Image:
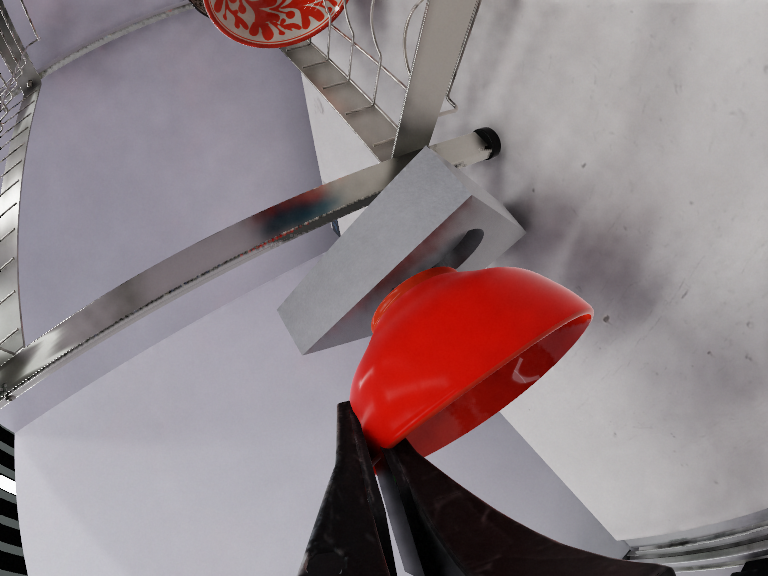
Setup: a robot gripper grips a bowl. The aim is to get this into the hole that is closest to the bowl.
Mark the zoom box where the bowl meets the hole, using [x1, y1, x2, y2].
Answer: [250, 180, 570, 500]
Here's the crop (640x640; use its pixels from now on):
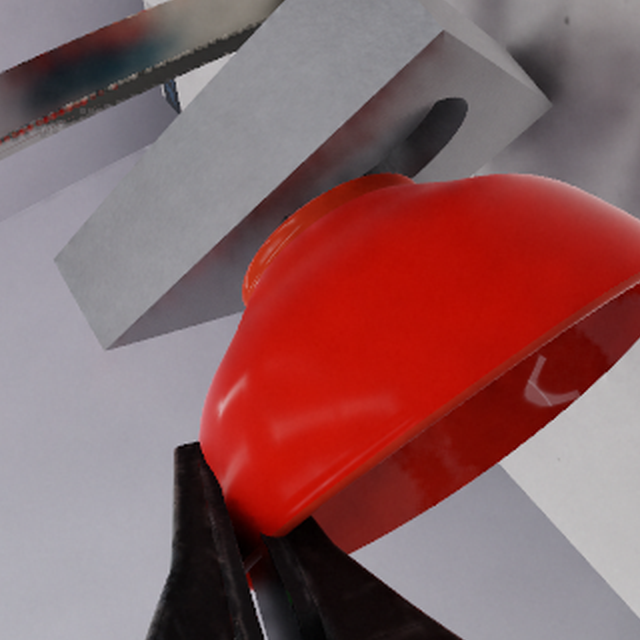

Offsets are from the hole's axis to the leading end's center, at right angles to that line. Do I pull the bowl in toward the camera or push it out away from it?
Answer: Push it out away from the camera, 14.9 mm.

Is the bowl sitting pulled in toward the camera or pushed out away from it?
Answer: Pulled in toward the camera, 14.9 mm.

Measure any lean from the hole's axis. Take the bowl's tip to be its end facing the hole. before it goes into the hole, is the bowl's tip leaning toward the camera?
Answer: no

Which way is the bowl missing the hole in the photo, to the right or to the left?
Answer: It's missing it to the left.

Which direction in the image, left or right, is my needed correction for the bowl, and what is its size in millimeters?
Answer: Right, 18.6 mm

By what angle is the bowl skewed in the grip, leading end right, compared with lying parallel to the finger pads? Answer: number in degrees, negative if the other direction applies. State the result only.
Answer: -16

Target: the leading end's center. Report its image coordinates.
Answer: (333, 248)

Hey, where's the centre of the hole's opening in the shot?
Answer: (374, 177)

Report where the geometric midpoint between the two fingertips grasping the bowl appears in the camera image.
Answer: (216, 444)

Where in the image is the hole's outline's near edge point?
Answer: (359, 145)

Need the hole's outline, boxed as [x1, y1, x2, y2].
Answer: [274, 97, 467, 248]

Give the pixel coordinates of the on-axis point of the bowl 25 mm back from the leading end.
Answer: (391, 329)

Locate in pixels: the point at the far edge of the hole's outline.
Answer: (384, 200)

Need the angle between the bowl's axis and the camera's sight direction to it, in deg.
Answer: 63

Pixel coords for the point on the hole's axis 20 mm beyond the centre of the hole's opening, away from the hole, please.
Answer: (419, 238)

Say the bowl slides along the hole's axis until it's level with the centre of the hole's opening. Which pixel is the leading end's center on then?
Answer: (305, 209)
